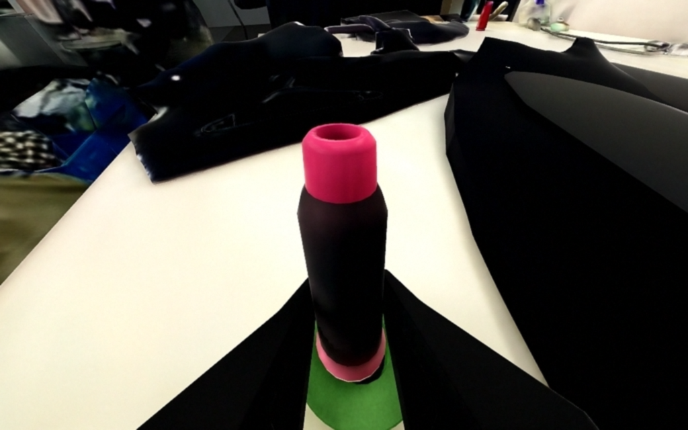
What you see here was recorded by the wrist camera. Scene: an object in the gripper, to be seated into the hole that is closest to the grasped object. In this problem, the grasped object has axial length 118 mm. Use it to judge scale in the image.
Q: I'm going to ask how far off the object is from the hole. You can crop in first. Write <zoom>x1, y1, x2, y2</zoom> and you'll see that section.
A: <zoom>190, 50, 570, 430</zoom>
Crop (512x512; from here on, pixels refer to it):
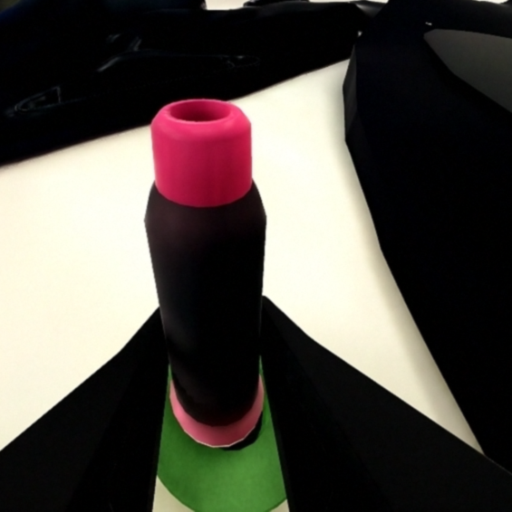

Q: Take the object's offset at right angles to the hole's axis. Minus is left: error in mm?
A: -5 mm

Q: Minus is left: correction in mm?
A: 5 mm
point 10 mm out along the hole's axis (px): (227, 389)

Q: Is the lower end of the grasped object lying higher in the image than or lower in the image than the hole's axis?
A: lower
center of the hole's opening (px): (227, 394)
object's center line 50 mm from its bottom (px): (215, 326)
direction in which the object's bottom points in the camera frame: [0.03, 0.79, 0.62]
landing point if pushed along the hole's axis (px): (216, 399)
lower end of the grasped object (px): (216, 390)

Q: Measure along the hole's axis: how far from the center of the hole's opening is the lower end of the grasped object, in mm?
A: Can't tell exactly when looking along the axis: roughly 2 to 19 mm. A side view would help.
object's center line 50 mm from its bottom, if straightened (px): (216, 350)

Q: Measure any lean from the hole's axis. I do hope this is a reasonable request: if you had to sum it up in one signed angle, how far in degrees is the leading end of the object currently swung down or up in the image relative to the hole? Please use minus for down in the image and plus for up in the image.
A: -9°

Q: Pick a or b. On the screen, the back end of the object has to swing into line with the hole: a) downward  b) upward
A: a
